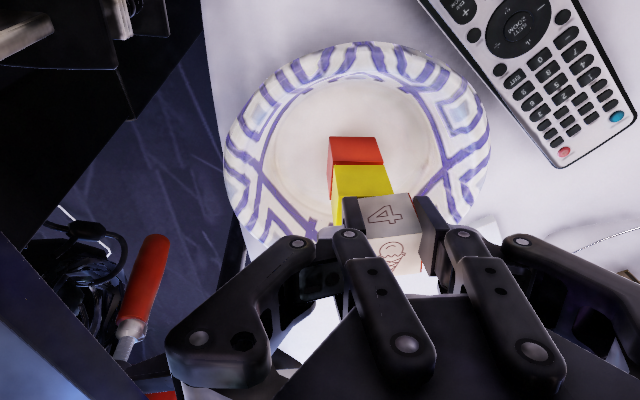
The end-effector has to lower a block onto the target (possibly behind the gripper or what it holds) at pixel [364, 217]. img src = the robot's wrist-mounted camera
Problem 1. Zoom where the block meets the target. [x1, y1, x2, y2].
[290, 130, 460, 300]
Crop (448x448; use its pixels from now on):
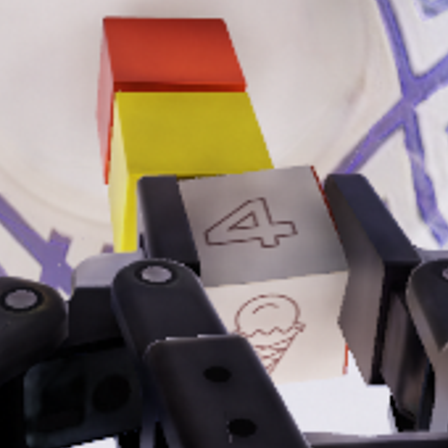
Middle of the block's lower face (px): [236, 227]
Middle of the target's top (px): [195, 231]
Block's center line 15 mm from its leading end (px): [250, 280]
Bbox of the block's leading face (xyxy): [157, 162, 312, 285]
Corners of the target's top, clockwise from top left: [127, 175], [278, 174], [256, 281], [119, 283]
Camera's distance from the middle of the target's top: 19.1 cm
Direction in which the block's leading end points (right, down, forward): [-0.04, -0.63, 0.78]
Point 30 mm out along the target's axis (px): [220, 346]
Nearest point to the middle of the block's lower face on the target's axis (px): [196, 237]
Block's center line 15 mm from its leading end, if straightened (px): [251, 281]
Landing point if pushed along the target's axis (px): [234, 220]
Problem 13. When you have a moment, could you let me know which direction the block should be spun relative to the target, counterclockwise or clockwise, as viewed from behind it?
Clockwise
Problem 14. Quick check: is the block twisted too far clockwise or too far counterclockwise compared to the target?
counterclockwise
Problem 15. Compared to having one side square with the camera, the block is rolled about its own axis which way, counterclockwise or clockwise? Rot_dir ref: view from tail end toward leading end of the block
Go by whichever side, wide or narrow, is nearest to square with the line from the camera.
Clockwise
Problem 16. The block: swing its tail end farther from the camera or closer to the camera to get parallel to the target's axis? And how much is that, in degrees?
1° farther
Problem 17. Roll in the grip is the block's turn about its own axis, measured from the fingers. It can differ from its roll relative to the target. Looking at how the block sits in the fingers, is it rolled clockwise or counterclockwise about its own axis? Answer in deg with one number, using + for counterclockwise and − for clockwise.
7
